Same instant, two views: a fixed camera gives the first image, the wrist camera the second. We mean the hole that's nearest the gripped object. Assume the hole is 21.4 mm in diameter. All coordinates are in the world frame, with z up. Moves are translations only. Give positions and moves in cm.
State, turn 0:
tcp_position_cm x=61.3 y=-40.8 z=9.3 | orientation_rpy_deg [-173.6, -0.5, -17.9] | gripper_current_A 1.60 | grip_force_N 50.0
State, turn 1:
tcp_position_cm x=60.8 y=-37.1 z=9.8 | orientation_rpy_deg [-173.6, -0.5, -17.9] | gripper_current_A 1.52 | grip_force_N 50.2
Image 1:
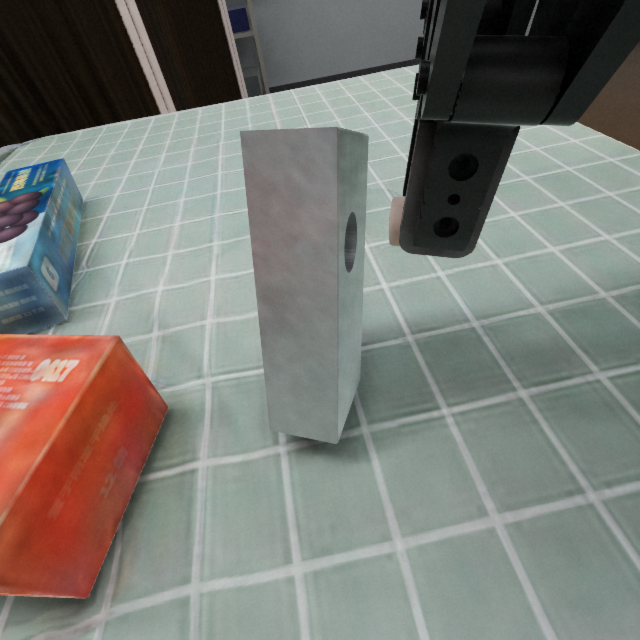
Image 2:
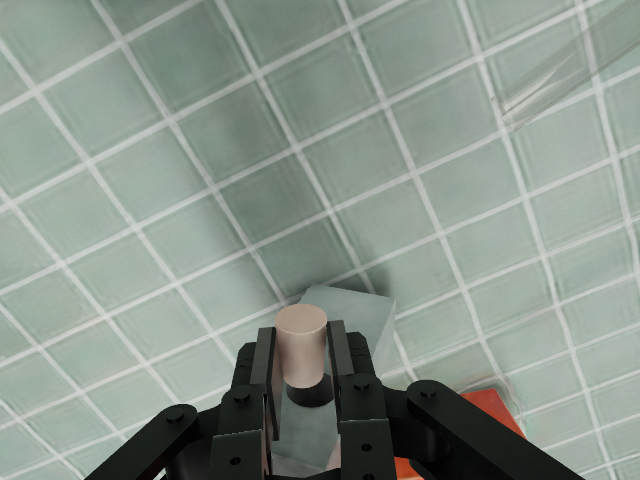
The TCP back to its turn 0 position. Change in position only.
x=0.5 y=-3.7 z=-0.5
